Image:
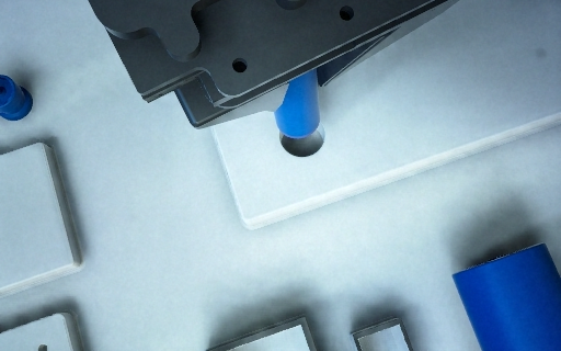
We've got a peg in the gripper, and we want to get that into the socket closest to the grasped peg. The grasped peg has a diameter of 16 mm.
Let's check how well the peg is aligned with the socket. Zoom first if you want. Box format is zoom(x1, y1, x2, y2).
zoom(210, 60, 350, 200)
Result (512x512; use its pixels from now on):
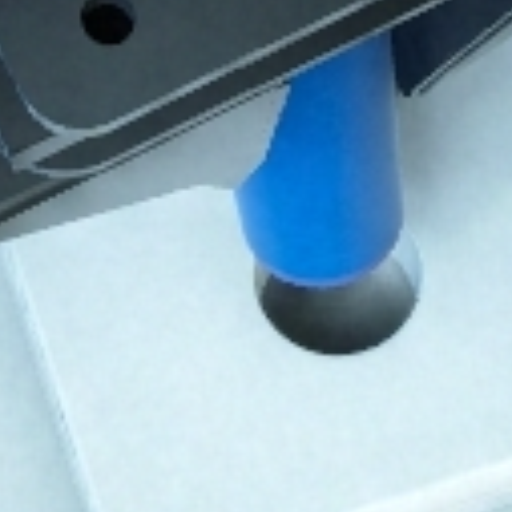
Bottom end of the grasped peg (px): [322, 214]
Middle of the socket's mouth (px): [337, 273]
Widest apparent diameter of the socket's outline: 167 px
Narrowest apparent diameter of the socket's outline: 158 px
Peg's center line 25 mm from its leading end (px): [303, 93]
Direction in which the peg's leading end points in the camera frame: [0.09, 0.34, 0.94]
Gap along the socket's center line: 8 mm
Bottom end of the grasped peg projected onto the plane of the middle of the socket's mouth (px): [323, 239]
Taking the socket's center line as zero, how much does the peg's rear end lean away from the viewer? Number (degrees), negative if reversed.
7
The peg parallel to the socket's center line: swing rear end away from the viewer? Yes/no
No
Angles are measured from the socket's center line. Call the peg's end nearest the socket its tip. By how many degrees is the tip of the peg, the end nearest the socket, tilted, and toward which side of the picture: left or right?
3° to the right
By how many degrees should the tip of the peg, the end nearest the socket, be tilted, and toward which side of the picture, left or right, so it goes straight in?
3° to the left
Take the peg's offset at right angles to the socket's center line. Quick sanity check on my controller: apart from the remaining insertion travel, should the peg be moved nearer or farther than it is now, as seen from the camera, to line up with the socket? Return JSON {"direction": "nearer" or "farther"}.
{"direction": "nearer"}
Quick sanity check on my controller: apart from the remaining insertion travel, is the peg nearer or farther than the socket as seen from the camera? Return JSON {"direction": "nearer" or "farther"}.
{"direction": "farther"}
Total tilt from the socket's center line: 8 degrees
